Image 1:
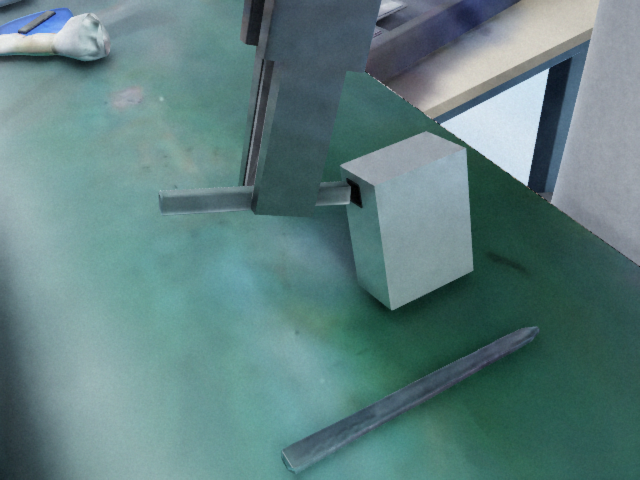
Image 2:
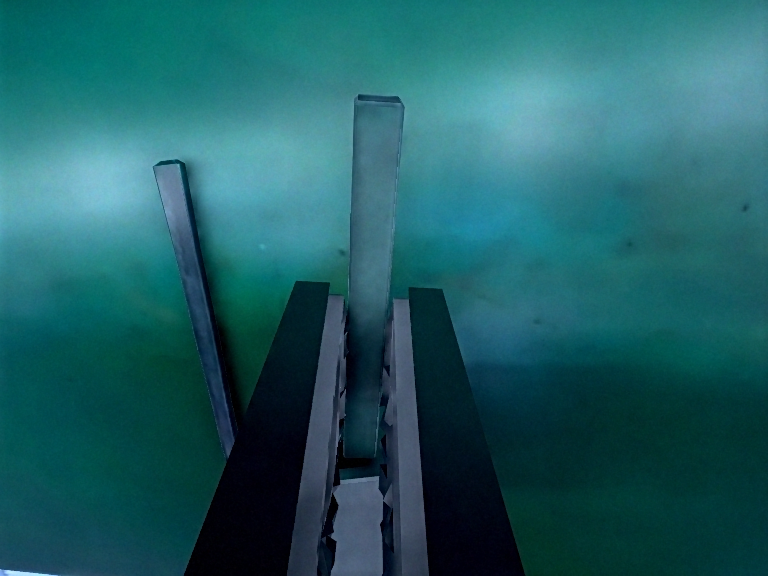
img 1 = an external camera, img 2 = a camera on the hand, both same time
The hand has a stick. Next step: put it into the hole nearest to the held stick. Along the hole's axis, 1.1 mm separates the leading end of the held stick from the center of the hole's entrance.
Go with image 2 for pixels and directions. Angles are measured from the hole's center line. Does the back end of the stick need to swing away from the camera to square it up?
Yes

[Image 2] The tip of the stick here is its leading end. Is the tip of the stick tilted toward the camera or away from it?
away

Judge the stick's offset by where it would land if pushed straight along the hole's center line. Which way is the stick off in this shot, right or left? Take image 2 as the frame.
It's off to the right.

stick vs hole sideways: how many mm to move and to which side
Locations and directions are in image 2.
1.9 mm, left

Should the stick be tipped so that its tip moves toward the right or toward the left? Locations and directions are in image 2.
Its tip should move toward the right.
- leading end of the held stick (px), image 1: [347, 192]
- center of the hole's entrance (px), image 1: [354, 193]
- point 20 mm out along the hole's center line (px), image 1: [291, 218]
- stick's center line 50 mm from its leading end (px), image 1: [167, 202]
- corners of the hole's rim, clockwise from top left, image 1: [347, 180], [358, 186], [361, 206], [350, 199]
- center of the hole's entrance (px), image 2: [348, 453]
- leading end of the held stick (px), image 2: [359, 445]
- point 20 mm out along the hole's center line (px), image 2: [330, 337]
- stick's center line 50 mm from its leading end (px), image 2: [377, 117]
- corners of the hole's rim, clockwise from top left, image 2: [332, 443], [367, 440], [366, 463], [329, 467]
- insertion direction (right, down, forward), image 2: [0.12, 0.96, 0.27]
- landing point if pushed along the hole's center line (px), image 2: [360, 451]
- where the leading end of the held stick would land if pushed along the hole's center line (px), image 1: [350, 191]
